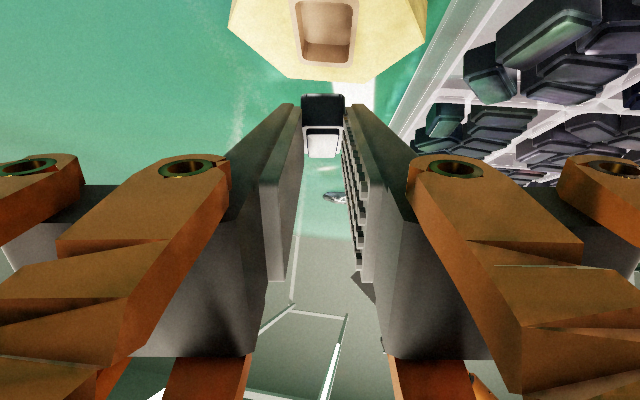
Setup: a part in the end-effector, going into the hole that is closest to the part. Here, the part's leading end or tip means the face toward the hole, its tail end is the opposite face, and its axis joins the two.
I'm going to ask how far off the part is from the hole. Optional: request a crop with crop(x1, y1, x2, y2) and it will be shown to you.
crop(210, 0, 440, 230)
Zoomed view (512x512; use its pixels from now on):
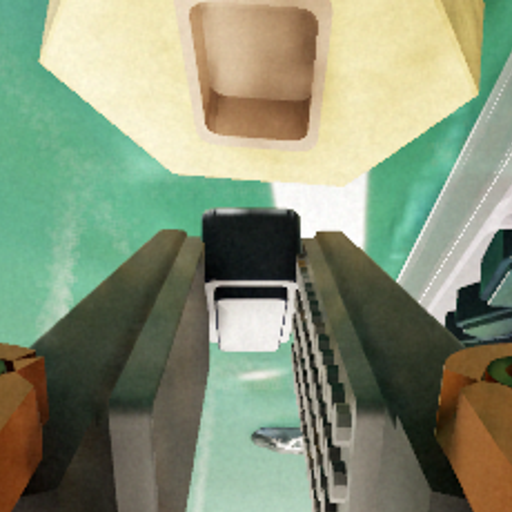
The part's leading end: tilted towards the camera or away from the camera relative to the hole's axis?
Away
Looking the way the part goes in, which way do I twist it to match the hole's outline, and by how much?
Counterclockwise, 3°
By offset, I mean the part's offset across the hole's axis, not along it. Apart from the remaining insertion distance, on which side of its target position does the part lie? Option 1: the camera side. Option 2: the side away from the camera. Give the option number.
2
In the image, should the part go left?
Yes
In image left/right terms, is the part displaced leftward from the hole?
No
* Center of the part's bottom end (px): (249, 249)
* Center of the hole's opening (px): (255, 80)
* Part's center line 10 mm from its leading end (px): (249, 308)
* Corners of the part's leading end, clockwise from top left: (200, 206), (302, 206), (288, 284), (208, 284)
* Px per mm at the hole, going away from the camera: 4.2
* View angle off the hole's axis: 54°
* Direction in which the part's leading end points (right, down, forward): [0.00, -0.98, 0.18]
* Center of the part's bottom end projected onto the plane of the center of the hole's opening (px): (265, 104)
